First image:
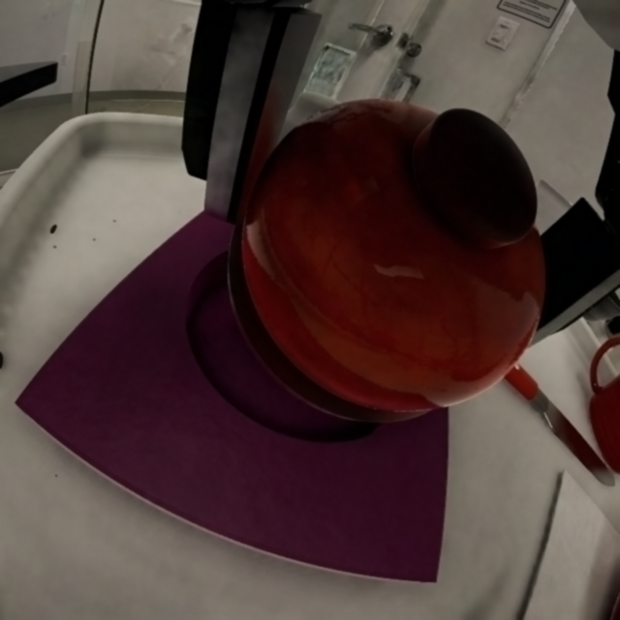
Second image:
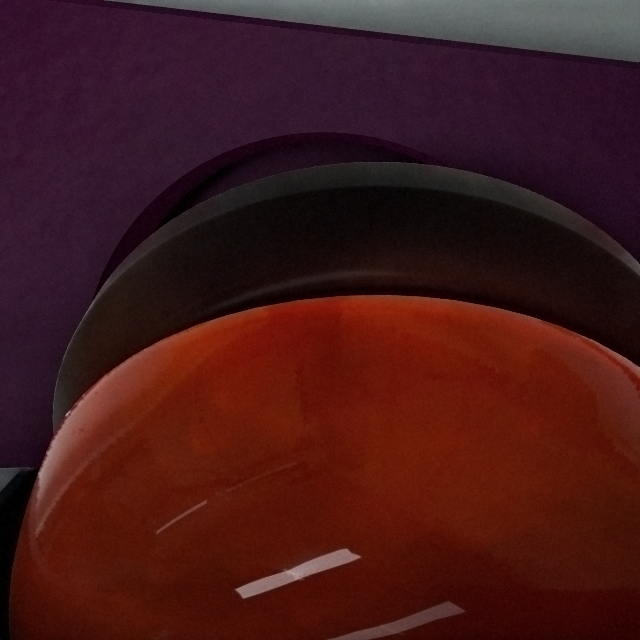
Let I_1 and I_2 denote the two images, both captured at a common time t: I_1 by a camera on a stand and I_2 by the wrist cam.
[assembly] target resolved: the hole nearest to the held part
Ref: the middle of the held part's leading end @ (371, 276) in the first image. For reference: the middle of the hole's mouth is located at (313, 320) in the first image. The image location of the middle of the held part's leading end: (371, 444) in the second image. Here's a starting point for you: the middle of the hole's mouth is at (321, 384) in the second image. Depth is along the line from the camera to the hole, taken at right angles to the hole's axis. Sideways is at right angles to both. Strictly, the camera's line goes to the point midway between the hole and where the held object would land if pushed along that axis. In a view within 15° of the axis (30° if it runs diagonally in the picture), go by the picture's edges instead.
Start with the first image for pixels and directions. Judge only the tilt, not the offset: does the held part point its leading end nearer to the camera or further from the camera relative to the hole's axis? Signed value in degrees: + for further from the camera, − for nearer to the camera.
24
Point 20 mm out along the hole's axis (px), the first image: (340, 273)
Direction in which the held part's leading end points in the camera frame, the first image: [-0.26, 0.29, 0.92]
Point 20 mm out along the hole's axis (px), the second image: (311, 428)
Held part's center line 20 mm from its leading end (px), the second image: (371, 595)
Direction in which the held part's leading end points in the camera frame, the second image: [0.06, -0.58, 0.81]
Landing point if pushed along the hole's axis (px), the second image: (370, 390)
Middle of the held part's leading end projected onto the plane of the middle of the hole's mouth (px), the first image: (335, 330)
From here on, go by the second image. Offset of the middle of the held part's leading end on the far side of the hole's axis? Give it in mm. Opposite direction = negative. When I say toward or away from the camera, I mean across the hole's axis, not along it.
0.1
